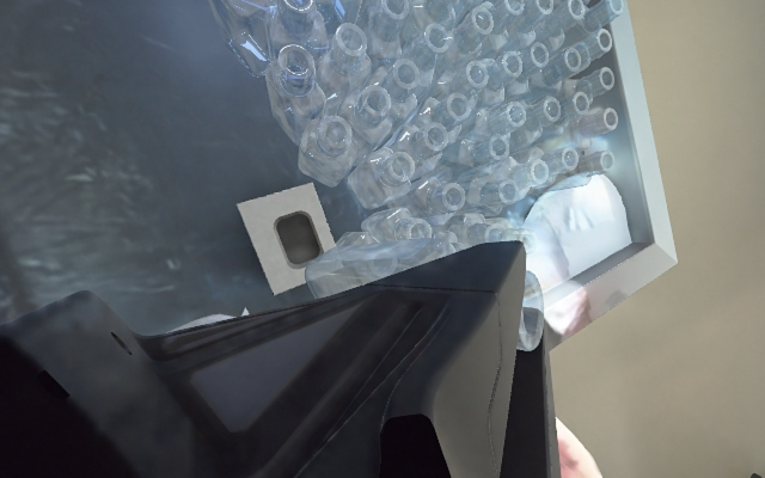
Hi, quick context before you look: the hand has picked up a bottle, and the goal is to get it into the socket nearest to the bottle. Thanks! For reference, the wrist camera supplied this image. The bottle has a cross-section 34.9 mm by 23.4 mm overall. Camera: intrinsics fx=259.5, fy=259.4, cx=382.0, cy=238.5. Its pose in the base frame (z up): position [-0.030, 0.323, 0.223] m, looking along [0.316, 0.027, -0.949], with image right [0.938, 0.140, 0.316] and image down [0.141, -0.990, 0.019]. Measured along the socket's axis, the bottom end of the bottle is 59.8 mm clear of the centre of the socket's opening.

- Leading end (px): (335, 287)
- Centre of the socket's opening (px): (299, 240)
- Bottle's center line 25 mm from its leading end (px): (371, 291)
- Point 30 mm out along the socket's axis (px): (299, 241)
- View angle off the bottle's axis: 33 deg
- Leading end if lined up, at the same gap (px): (300, 243)
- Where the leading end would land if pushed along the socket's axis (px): (322, 270)
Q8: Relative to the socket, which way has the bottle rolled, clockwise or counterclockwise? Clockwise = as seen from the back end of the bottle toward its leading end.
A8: Counterclockwise
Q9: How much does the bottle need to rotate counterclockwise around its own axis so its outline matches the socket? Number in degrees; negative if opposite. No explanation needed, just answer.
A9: -7
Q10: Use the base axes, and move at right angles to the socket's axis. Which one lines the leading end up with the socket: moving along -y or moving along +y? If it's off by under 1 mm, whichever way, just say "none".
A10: +y
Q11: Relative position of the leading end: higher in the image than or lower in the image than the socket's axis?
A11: Lower
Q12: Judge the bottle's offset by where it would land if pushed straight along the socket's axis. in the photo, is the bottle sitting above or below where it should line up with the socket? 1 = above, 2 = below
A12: 2
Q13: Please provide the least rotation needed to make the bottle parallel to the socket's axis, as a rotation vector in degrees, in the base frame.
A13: [9, -23, 0]
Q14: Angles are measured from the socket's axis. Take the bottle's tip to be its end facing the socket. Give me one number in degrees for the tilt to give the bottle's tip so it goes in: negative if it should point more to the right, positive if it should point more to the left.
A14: -24°
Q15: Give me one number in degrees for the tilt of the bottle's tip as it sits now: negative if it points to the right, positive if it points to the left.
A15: +24°
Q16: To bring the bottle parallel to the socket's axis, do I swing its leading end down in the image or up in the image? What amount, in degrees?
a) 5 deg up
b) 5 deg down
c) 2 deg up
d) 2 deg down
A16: a
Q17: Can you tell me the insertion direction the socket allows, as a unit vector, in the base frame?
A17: [0.00, 0.00, -1.00]
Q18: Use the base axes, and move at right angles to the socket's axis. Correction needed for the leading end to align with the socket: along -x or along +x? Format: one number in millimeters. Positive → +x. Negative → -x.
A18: -17.7
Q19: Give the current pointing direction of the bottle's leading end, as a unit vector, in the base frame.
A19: [-0.40, -0.15, -0.91]
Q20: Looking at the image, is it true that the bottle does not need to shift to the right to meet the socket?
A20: Yes
